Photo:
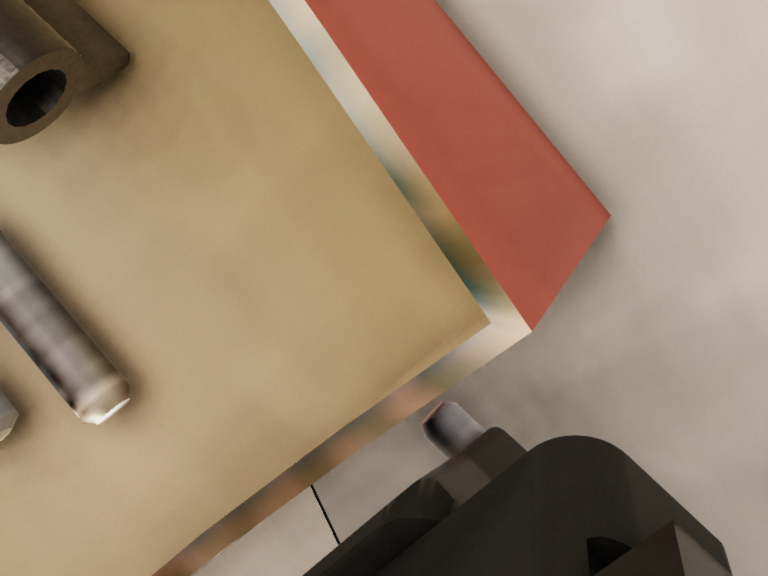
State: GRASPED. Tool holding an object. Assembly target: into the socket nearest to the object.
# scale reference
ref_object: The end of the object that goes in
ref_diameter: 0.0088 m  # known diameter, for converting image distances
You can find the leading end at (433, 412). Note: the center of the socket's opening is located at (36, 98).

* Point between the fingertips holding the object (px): (502, 475)
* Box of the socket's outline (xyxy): [6, 69, 66, 126]
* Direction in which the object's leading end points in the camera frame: [-0.72, -0.70, -0.03]
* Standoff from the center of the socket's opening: 0.094 m
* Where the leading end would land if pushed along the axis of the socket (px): (72, 69)

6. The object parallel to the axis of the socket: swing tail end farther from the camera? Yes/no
No

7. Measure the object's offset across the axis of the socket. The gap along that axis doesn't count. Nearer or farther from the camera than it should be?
farther

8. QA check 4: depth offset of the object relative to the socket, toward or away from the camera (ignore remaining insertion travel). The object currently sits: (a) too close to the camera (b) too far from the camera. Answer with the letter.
b

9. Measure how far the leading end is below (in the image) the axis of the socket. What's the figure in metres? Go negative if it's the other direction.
-0.009
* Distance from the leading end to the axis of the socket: 0.009 m
